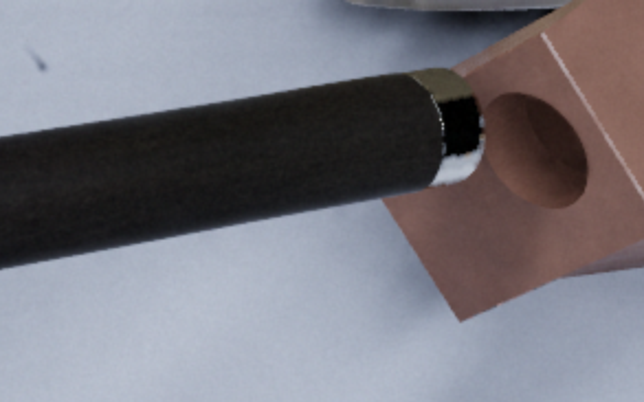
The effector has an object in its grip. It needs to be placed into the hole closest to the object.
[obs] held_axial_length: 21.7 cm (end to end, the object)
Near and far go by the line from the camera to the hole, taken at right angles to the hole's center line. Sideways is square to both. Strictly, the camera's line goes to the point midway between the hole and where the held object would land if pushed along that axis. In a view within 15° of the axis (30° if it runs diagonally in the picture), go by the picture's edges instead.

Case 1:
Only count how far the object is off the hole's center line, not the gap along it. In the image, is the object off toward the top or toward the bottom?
Top
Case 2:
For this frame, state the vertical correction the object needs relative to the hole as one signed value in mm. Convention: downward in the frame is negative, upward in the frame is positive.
-11.2 mm
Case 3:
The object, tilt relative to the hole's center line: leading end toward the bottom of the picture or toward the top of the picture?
Down
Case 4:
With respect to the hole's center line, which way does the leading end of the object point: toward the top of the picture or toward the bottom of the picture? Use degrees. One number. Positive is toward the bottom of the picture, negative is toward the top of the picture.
20
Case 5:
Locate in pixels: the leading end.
(452, 123)
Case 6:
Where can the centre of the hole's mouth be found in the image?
(533, 151)
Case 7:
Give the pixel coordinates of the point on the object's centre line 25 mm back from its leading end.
(324, 145)
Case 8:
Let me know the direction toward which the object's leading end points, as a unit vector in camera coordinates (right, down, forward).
[0.79, -0.18, 0.59]
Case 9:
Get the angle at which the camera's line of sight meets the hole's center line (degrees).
47
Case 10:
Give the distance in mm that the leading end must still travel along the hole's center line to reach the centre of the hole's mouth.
13.3 mm
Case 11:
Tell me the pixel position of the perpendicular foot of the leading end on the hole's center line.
(484, 188)
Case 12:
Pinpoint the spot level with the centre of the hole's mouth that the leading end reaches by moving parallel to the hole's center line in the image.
(502, 87)
